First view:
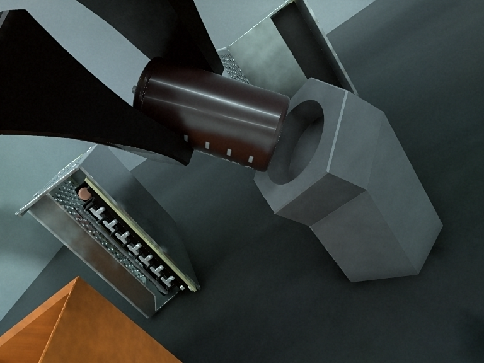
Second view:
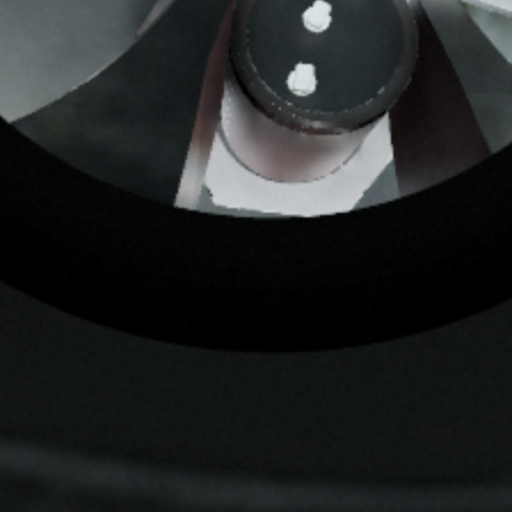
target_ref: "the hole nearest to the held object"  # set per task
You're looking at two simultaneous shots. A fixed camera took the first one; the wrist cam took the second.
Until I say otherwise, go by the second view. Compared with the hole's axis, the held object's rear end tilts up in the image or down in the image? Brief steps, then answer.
Leading end at (291, 115)
50 mm back along its center line: (325, 35)
If it were straight, that would be at (295, 183)
The difference has a component of 141.7 px up in the image
At about 6.66 px/mm, that's 141.7 / 6.66 = 21.3 mm
Its rear end leans asin(21.3 / 50) = 25° that way, so its leading end points down in the image
So: Up

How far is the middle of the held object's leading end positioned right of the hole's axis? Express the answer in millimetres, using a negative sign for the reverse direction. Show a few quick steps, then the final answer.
Leading end at (291, 115), hole at (293, 108)
Gap along the axis ≈ 6.5 mm
Pushed straight in, it lands at (291, 109)
Its miss has a component of 1.5 px left
Scale that way ≈ 4.77 px/mm
Offset = 1.5 / 4.77 = 0.3 mm
So: -0.3

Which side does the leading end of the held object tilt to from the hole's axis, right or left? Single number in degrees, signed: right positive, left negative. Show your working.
Leading end at (291, 115)
50 mm back along its center line: (325, 35)
If it were straight, that would be at (295, 183)
The difference has a component of 30.6 px right
At about 6.9 px/mm, that's 30.6 / 6.9 = 4.4 mm
Its rear end leans asin(4.4 / 50) = 5° that way, so its leading end points left
So: -5

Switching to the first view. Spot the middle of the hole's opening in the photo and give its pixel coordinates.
(292, 142)

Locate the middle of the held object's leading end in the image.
(278, 136)

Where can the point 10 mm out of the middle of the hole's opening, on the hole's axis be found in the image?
(270, 131)

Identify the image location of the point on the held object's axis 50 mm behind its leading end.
(149, 95)

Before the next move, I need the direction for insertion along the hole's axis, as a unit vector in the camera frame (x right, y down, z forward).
[0.86, 0.33, 0.40]

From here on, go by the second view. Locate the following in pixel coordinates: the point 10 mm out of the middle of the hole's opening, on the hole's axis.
(293, 117)

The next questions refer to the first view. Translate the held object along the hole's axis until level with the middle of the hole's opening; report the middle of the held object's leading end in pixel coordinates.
(292, 142)
